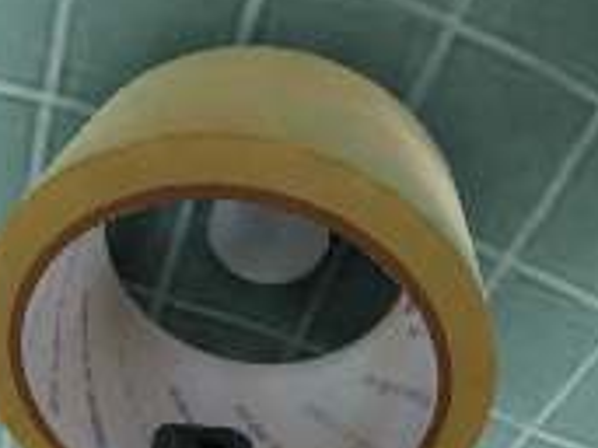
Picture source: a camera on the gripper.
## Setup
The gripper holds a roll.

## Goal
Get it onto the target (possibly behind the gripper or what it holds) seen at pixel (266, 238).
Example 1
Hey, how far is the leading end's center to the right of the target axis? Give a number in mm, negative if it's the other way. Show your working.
Leading end at (256, 241), target at (266, 238)
Gap along the axis ≈ 1.5 mm
Pushed straight on, it lands at (257, 238)
Its miss has a component of 8.5 px to the left
Scale that way ≈ 4.28 px/mm
Offset = 8.5 / 4.28 = 2.0 mm
Answer: -2.0
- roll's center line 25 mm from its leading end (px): (243, 299)
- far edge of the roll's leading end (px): (224, 388)
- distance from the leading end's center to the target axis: 2.1 mm
